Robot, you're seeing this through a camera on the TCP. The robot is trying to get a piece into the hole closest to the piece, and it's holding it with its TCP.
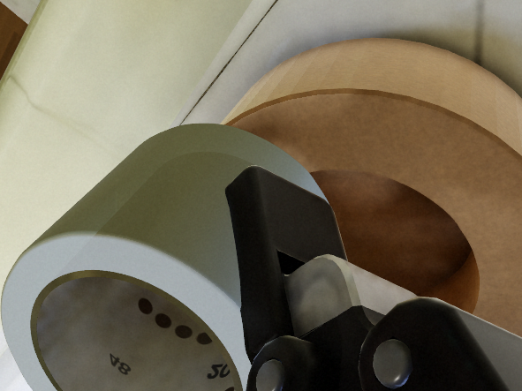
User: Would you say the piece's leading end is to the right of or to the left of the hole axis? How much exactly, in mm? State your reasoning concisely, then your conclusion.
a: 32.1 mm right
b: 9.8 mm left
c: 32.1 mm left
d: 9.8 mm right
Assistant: Leading end at (219, 232), hole at (348, 273)
Gap along the axis ≈ 12.0 mm
Pushed straight in, it lands at (235, 207)
Its miss has a component of 130.3 px left
Scale that way ≈ 4.06 px/mm
Offset = 130.3 / 4.06 = 32.1 mm
Final answer: c
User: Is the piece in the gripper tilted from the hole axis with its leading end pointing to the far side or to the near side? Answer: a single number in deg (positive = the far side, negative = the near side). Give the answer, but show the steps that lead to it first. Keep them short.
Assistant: If it were straight, the piece would be seen about 39° from end-on
It's seen about 38° from end-on
Its back end leans 39 - 38 = 1° to the near side, so its leading end points to the far side
Final answer: 1
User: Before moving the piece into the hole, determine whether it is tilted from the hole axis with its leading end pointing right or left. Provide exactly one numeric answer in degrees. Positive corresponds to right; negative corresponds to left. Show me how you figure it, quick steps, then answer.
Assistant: Leading end at (219, 232)
30 mm back along its center line: (169, 308)
If it were straight, that would be at (170, 310)
The difference has a component of 1.0 px left
At about 4.93 px/mm, that's 1.0 / 4.93 = 0.2 mm
Its back end leans asin(0.2 / 30) = 0° that way
Final answer: 0
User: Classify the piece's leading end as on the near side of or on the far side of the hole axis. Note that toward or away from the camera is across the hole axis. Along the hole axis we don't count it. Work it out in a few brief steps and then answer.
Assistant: Leading end at (219, 232), hole at (348, 273)
Gap along the axis ≈ 12.0 mm
Pushed straight in, it lands at (235, 207)
Its miss has a component of 14.7 px to the near side
Scale that way ≈ 3.18 px/mm
Offset = 14.7 / 3.18 = 4.6 mm
Final answer: Near side
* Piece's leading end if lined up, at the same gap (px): (339, 304)
